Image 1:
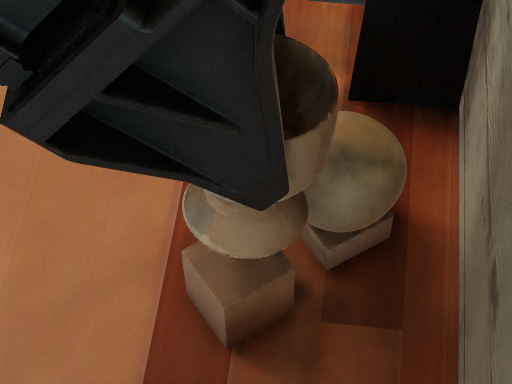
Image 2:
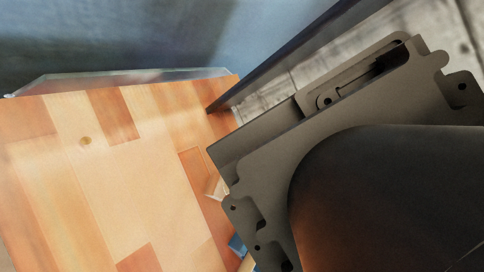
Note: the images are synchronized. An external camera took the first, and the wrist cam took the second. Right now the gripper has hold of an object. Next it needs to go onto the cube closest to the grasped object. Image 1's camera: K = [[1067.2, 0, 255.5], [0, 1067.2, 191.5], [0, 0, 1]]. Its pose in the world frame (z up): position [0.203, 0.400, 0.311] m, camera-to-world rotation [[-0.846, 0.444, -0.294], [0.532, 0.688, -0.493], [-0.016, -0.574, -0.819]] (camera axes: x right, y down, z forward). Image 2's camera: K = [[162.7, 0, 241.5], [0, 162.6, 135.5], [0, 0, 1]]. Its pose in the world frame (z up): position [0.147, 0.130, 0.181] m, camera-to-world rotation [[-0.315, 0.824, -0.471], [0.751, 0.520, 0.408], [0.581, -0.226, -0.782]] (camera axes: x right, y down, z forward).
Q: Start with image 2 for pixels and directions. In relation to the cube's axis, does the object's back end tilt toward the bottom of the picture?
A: No
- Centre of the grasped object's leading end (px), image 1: (244, 210)
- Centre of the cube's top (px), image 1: (237, 259)
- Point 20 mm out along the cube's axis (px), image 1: (235, 227)
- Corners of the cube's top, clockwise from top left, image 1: (179, 249), (251, 211), (295, 269), (221, 310)
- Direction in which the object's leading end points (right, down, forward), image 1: [-0.07, 0.65, 0.76]
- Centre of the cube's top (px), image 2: (226, 187)
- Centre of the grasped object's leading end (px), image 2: (237, 183)
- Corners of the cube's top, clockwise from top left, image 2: (221, 171), (239, 181), (231, 203), (212, 195)
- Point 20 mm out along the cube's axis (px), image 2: (235, 188)
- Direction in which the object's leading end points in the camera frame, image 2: [-0.59, 0.35, 0.73]
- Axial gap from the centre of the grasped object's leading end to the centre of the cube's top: 23.5 mm
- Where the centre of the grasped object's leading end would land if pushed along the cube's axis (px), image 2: (226, 183)
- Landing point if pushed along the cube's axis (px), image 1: (246, 248)
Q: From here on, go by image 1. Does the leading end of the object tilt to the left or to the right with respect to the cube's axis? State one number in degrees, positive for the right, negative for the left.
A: -5
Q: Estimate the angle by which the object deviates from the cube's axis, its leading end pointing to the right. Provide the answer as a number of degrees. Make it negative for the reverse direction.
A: -5
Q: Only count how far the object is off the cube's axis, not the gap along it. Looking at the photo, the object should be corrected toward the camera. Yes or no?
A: Yes
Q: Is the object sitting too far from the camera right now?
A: Yes
